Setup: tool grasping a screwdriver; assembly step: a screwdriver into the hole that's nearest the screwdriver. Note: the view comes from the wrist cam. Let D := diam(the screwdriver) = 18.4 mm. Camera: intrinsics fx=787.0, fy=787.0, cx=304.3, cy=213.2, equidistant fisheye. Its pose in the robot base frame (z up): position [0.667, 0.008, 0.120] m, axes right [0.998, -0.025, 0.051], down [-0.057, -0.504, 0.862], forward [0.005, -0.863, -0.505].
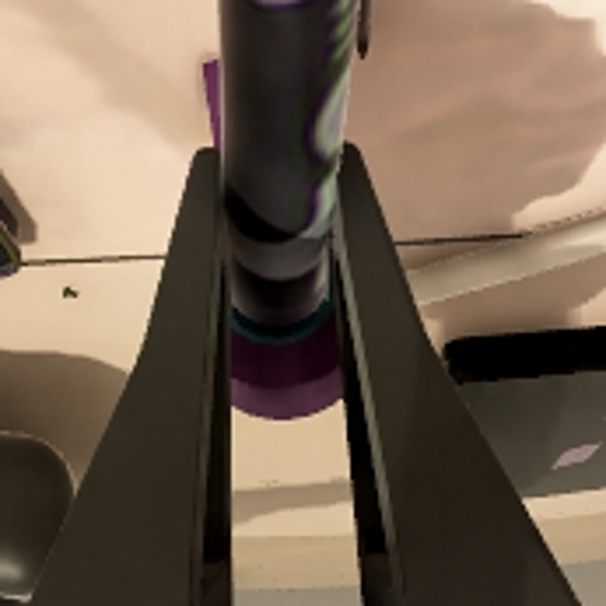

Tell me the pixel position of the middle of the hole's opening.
(276, 289)
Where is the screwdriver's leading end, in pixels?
(276, 281)
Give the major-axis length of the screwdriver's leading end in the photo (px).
101
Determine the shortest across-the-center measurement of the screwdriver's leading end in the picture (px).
90
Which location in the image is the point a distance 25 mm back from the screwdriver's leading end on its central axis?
(279, 211)
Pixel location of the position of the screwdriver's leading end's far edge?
(270, 237)
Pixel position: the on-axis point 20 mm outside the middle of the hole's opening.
(269, 237)
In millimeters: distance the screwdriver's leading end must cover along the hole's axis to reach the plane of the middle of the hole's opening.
3.1 mm
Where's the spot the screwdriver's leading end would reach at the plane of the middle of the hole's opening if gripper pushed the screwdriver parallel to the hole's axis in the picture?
(277, 288)
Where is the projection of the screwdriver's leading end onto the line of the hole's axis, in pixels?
(275, 282)
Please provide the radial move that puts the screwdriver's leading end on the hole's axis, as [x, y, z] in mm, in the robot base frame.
[-0.2, 0.0, 0.0]
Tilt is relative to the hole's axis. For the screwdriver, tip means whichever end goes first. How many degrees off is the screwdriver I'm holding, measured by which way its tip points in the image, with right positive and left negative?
-4°
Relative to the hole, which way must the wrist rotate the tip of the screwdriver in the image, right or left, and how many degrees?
Right, 4 degrees
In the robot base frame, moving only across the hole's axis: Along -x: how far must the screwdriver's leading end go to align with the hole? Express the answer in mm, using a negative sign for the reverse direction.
0.2
